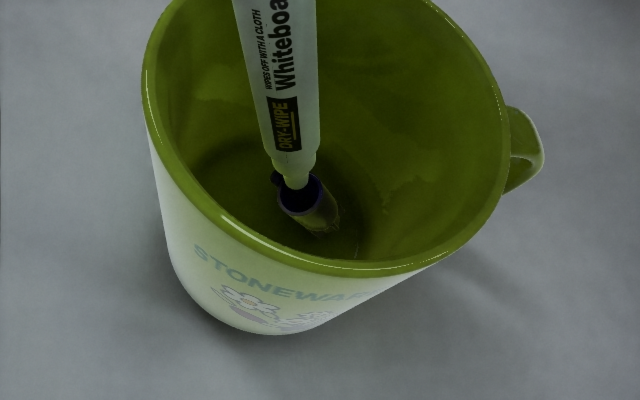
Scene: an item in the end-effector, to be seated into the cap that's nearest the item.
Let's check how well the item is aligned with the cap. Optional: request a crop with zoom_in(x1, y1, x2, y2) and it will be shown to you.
zoom_in(220, 130, 320, 230)
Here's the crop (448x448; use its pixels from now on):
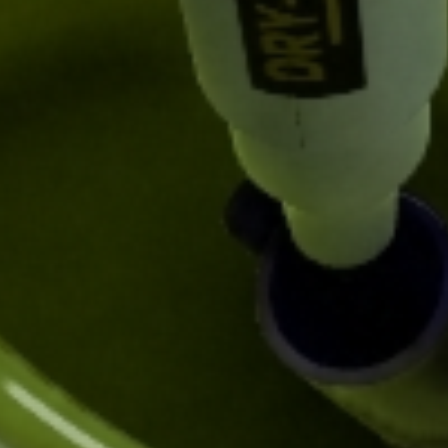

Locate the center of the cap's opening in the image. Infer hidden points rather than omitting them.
[355, 281]

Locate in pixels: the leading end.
[349, 272]

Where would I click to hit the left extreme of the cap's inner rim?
[268, 288]

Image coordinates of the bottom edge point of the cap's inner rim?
[354, 370]

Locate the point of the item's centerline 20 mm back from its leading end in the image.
[330, 121]

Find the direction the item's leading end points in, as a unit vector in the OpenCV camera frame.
[0.02, 0.46, 0.89]

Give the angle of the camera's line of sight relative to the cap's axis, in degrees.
25.0°

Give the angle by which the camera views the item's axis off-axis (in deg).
28.5°

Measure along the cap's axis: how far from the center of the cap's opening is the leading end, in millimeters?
2.1 mm

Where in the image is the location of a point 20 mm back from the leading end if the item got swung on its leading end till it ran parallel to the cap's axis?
[251, 176]

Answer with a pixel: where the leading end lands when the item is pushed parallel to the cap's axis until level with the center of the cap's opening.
[358, 281]

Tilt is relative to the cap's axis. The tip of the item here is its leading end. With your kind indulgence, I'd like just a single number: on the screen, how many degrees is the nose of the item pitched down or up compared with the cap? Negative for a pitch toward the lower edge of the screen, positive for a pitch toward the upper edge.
-10.2°

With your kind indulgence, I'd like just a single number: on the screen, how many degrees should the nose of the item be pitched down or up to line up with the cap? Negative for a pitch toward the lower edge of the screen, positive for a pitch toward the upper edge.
+10.2°

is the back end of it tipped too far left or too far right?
right

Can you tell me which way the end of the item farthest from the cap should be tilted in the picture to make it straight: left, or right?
Left
